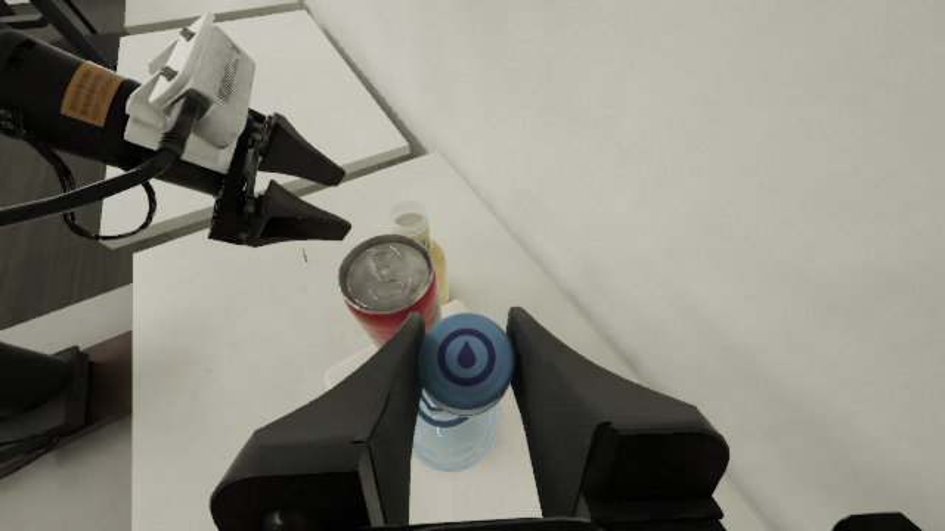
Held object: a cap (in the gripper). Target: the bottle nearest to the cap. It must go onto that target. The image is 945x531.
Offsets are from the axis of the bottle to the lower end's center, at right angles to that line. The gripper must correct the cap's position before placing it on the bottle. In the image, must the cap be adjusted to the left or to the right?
To the left

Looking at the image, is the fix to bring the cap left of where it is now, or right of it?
The fix is to bring it left.

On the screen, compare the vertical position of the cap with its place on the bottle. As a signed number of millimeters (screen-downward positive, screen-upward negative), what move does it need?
-2 mm

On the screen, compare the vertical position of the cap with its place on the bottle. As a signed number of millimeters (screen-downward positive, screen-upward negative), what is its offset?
+2 mm
